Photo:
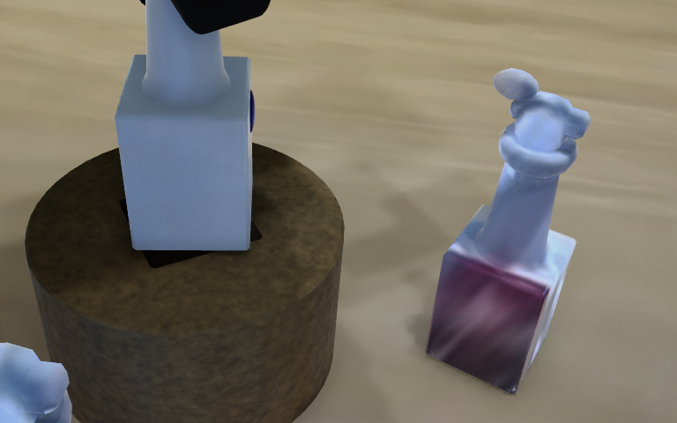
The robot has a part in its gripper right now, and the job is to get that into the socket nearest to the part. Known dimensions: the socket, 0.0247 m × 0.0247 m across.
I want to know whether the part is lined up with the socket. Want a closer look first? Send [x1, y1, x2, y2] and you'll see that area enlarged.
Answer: [70, 0, 410, 340]
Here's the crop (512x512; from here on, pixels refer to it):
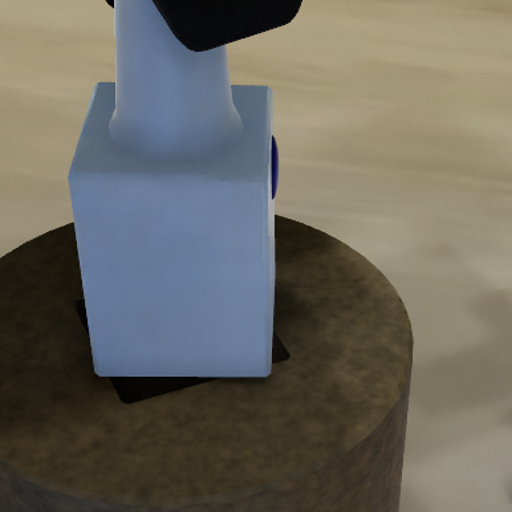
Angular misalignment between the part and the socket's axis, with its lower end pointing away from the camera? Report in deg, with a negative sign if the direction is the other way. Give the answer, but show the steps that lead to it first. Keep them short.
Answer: If it were straight, the part would be seen about 51° from end-on
It's seen about 51° from end-on
Its back end leans 51 - 51 = 0°
Answer: 0
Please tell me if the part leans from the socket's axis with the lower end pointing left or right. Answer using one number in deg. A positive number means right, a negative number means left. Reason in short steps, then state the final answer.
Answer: Lower end at (190, 324)
30 mm back along its center line: (177, 146)
If it were straight, that would be at (180, 144)
The difference has a component of 2.7 px left
At about 7.81 px/mm, that's 2.7 / 7.81 = 0.3 mm
Its back end leans asin(0.3 / 30) = 1° that way, so its lower end points right
Answer: 1
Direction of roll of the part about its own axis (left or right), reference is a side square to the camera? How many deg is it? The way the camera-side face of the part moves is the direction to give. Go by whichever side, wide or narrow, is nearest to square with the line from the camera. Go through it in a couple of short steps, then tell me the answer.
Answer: Across its lower end, its midline runs from (106, 324) to (273, 325)
Square to the camera, that would run from (105, 330) to (272, 319)
So it's rolled about 7° left
Answer: Left, 7°
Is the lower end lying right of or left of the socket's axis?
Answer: Right
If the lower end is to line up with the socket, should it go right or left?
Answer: Left
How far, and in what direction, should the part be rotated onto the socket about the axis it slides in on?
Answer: 25 degrees counterclockwise
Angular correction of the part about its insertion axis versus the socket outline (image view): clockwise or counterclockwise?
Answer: counterclockwise
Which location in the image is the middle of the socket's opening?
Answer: (179, 329)
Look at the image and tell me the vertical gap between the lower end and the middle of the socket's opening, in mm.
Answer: 0.5 mm
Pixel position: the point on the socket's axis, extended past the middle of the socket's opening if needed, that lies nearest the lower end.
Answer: (179, 327)
